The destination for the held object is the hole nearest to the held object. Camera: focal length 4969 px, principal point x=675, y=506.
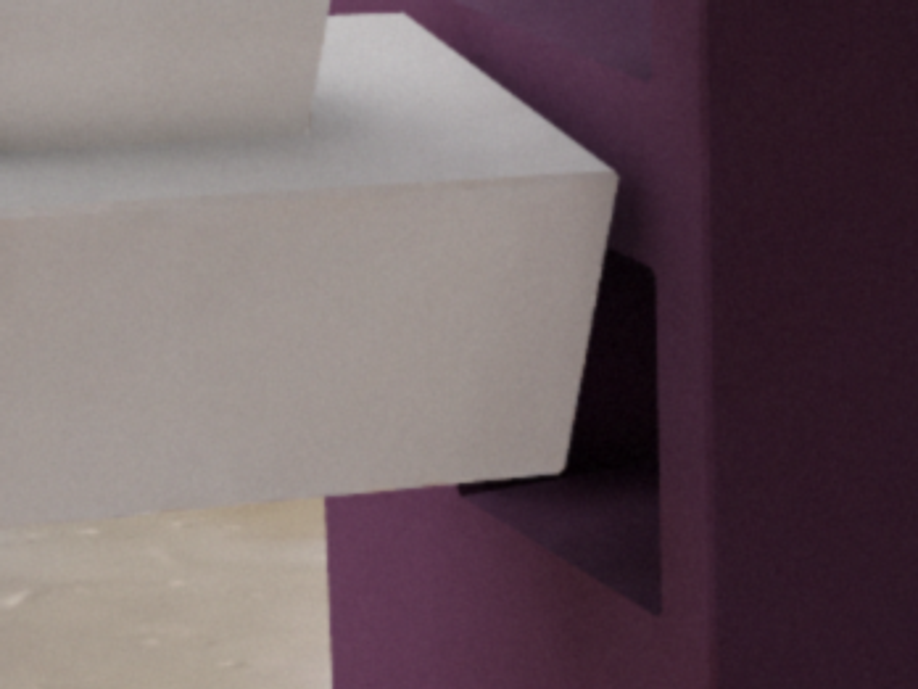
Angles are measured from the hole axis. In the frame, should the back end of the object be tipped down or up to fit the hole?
down
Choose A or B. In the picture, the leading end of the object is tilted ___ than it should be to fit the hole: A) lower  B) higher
A
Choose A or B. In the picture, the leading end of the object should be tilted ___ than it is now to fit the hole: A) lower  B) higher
B
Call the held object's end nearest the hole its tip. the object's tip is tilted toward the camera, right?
no
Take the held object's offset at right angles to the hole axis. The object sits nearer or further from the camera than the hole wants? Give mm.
Nearer, 1.8 mm.
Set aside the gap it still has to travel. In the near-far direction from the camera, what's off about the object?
It's too near the camera.
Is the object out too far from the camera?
No
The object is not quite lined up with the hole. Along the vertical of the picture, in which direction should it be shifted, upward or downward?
Downward
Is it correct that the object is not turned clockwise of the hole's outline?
No
